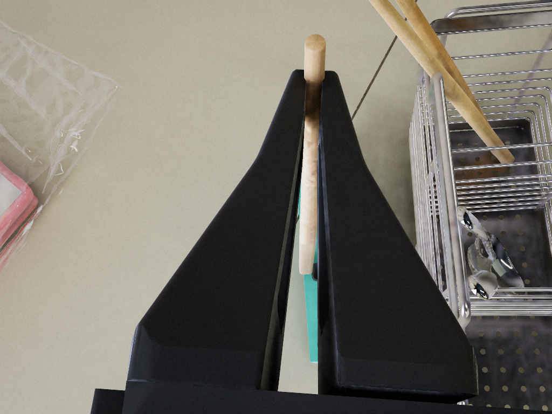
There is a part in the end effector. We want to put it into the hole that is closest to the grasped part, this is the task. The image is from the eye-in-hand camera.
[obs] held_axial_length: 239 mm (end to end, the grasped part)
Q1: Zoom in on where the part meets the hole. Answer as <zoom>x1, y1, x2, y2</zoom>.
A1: <zoom>260, 200, 360, 300</zoom>
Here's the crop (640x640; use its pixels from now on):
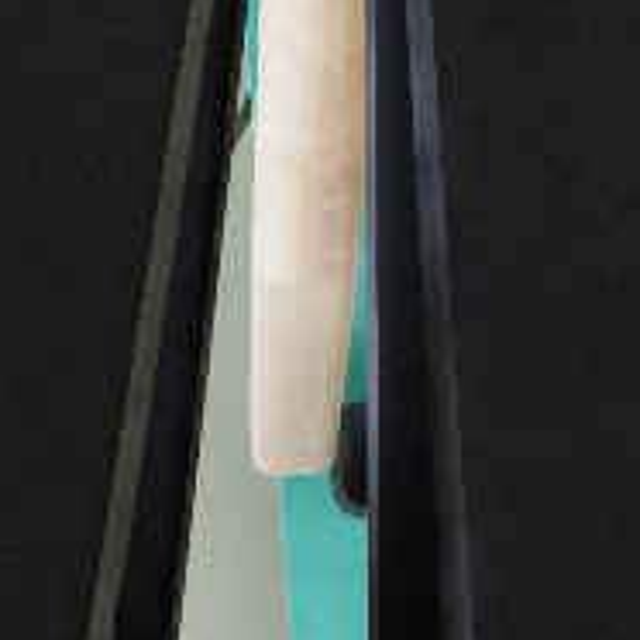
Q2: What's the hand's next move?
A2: Tilt the part's top 7 degrees to the left, pivoting on its leading end. Shift the part 10 mm to the right and 2 mm toward the bottom of the picture. Then slide it straight in.
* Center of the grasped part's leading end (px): (292, 435)
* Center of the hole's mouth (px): (389, 457)
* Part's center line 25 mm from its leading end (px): (295, 383)
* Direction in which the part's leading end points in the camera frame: [0.05, 0.31, 0.95]
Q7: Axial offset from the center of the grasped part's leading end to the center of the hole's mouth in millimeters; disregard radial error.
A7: Unclear when looking along the axis: about 0 to 23 mm. A side view would help.
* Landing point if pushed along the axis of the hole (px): (295, 440)
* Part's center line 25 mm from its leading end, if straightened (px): (263, 385)
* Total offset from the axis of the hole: 10 mm
